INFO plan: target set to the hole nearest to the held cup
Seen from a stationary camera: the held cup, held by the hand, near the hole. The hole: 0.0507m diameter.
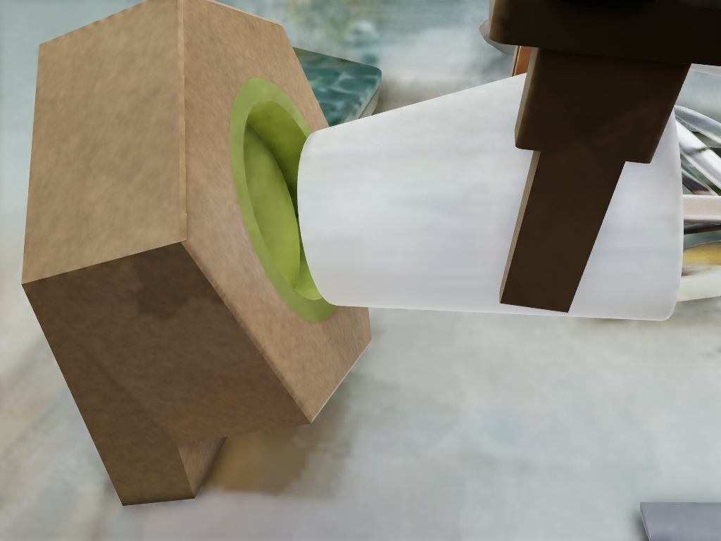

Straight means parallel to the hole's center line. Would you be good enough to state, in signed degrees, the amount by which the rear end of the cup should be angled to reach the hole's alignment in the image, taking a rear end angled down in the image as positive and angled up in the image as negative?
-8°
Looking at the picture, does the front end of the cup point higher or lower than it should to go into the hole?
higher
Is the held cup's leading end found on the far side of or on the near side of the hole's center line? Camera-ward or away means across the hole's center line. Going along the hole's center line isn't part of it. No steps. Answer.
far side
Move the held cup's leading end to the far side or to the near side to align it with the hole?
near side
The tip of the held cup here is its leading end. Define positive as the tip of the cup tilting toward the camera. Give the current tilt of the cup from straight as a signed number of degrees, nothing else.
2
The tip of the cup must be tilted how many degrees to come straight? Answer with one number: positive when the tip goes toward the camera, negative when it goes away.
-2°
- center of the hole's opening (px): (296, 200)
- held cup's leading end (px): (327, 218)
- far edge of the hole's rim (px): (328, 193)
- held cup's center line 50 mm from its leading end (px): (531, 196)
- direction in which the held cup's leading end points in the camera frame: [-0.96, 0.08, 0.26]
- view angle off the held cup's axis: 72°
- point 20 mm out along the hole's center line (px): (370, 179)
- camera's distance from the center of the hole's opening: 16.5 cm
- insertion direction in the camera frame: [-0.93, 0.21, 0.31]
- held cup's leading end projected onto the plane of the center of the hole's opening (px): (307, 224)
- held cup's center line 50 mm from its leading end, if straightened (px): (527, 167)
